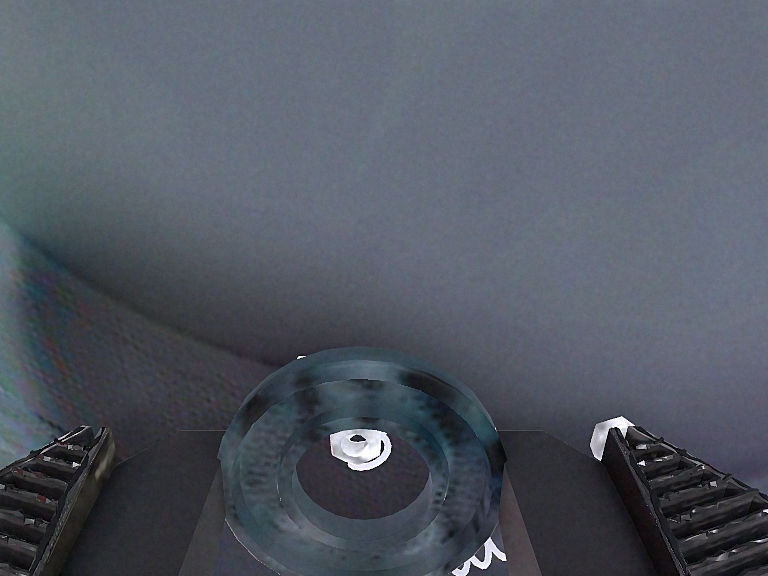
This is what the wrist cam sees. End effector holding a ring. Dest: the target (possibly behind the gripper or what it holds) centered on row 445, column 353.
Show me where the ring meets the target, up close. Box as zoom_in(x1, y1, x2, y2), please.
zoom_in(210, 196, 590, 576)
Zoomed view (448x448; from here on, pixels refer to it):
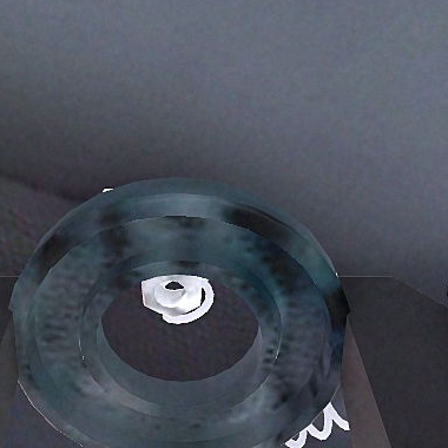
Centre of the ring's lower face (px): (180, 320)
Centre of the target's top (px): (169, 294)
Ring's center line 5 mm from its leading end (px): (179, 343)
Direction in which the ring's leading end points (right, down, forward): [0.00, -0.39, 0.92]
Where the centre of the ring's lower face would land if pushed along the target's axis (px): (185, 285)

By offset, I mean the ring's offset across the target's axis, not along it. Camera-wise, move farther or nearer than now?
Farther

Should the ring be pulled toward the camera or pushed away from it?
pushed

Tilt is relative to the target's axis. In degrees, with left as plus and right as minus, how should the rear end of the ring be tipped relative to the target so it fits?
+4°

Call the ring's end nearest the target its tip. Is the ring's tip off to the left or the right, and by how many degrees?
The left, 4°

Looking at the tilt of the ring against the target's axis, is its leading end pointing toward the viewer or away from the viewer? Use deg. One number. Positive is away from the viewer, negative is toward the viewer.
1
